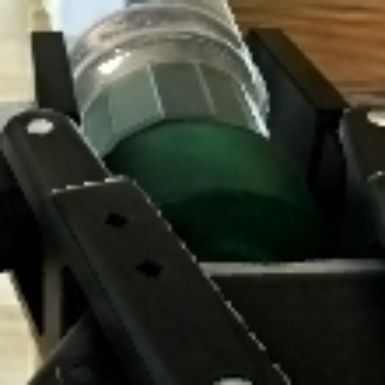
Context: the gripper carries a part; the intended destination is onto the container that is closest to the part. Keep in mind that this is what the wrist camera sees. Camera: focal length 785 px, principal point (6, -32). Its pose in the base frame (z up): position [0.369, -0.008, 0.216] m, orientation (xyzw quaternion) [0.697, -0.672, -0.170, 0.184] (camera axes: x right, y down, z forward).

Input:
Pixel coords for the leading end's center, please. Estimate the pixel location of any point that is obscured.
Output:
(188, 206)
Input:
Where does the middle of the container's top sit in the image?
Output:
(182, 185)
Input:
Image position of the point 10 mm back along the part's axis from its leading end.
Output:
(200, 253)
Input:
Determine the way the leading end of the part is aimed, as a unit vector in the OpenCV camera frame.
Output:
[0.00, -0.50, 0.87]
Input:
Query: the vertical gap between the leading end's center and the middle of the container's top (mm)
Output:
2.9 mm
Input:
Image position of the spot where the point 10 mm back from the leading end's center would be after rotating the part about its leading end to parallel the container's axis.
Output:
(200, 252)
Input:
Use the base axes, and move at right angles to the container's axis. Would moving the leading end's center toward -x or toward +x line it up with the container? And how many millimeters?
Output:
+x, 2.2 mm
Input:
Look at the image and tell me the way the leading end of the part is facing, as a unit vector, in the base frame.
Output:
[0.02, -0.01, -1.00]
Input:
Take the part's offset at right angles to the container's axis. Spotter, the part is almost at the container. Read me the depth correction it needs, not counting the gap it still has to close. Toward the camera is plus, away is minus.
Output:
+2.3 mm
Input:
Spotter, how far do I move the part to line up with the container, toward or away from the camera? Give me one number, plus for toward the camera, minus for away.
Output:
+2.3 mm
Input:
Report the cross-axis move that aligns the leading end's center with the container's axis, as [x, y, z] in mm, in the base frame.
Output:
[2.2, 0.7, 0.0]
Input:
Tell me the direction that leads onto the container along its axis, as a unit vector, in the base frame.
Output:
[0.00, 0.00, -1.00]
